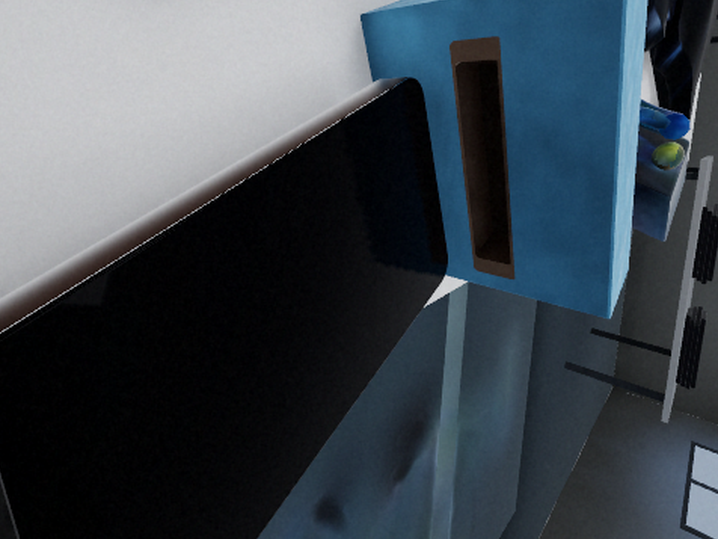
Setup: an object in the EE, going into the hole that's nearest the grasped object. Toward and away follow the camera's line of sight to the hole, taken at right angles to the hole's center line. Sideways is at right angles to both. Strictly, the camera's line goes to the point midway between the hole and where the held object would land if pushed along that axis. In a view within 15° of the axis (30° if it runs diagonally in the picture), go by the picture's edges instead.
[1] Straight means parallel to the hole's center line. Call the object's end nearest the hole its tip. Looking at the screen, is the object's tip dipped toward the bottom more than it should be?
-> No
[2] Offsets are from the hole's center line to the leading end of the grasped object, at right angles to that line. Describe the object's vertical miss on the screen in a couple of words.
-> Too far up
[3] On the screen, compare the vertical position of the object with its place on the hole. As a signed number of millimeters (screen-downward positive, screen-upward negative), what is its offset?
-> -12.6 mm
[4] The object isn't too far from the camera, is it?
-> Yes, it is.
